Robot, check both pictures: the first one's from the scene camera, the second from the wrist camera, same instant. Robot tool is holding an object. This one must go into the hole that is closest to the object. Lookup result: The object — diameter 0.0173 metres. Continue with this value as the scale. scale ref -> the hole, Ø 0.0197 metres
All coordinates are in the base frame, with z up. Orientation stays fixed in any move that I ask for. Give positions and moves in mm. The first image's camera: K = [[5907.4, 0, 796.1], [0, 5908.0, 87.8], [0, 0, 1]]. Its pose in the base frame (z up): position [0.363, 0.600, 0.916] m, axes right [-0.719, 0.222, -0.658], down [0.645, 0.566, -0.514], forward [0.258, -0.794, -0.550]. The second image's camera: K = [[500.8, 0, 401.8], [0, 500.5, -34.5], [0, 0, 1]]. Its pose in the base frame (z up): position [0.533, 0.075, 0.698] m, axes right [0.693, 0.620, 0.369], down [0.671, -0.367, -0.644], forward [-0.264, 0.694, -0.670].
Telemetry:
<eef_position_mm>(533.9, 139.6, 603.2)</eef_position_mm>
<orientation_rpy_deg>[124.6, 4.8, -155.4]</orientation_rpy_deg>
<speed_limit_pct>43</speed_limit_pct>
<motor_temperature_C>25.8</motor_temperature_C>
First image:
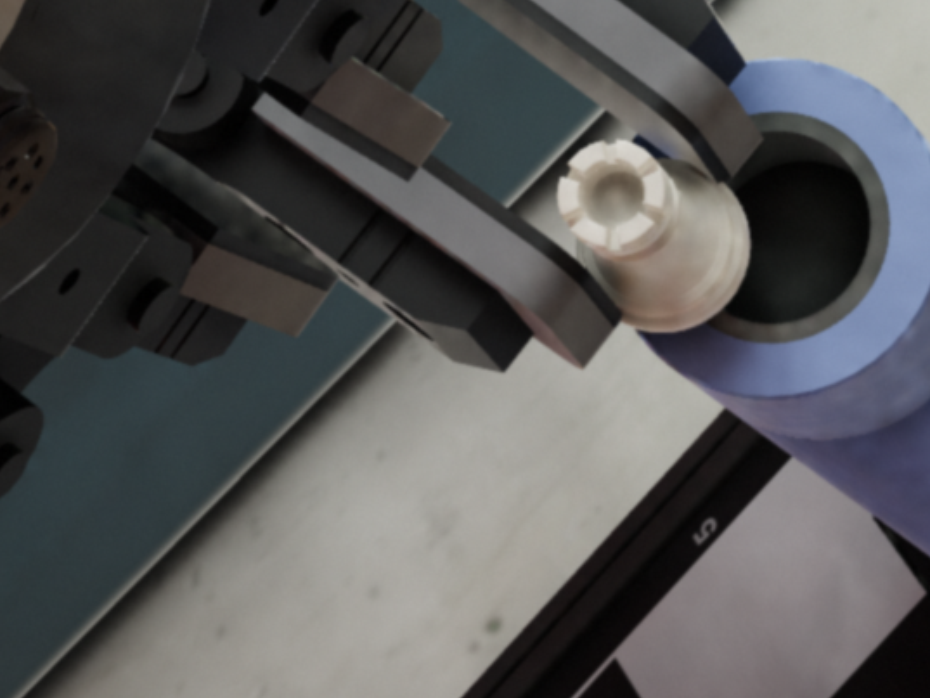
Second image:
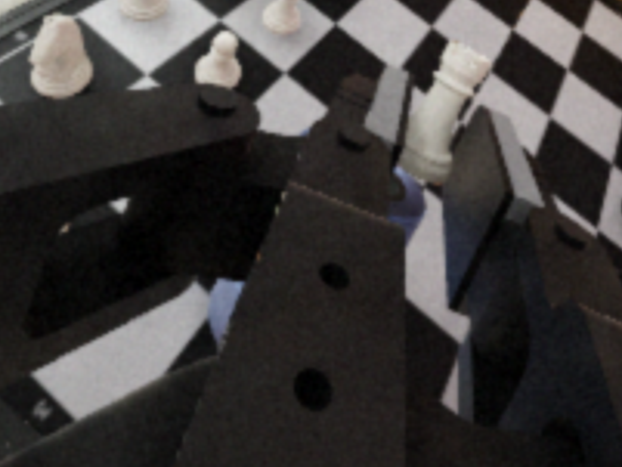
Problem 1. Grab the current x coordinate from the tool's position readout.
533.9
